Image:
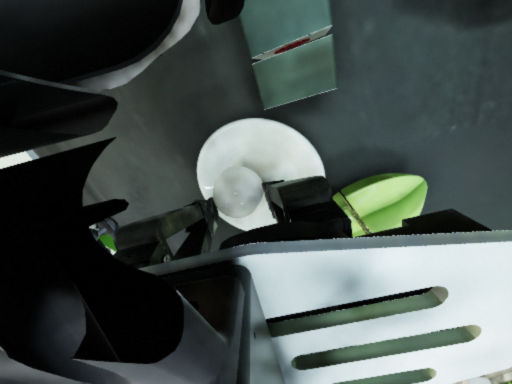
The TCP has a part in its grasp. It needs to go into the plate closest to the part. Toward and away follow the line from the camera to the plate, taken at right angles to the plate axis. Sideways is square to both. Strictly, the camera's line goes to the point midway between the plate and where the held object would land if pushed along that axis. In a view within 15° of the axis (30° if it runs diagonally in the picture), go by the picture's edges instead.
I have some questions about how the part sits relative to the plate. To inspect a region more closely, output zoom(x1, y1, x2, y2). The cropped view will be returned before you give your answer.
zoom(100, 10, 390, 300)
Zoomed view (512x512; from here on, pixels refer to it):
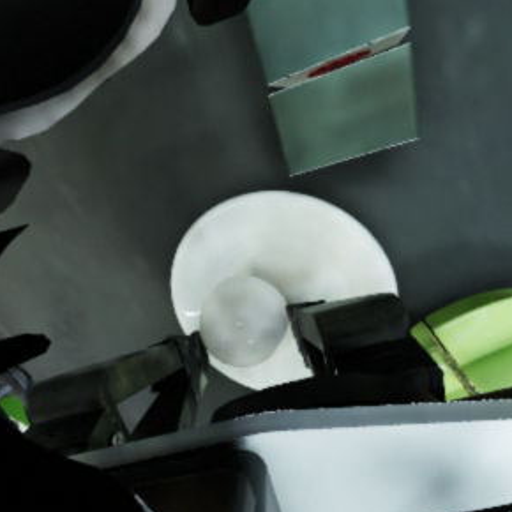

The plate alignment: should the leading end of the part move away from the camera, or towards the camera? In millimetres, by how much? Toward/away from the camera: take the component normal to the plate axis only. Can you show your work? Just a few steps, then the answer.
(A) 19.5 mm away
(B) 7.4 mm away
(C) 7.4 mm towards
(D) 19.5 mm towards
Leading end at [247, 314], plate at [276, 309]
Gap along the axis ≈ 1.5 mm
Pushed straight in, it lands at [248, 312]
Its miss has a component of 14.2 px away from the camera
Scale that way ≈ 1.91 px/mm
Offset = 14.2 / 1.91 = 7.4 mm
Answer: C
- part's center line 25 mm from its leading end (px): [232, 345]
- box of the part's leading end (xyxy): [206, 274, 289, 349]
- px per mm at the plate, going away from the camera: 2.0
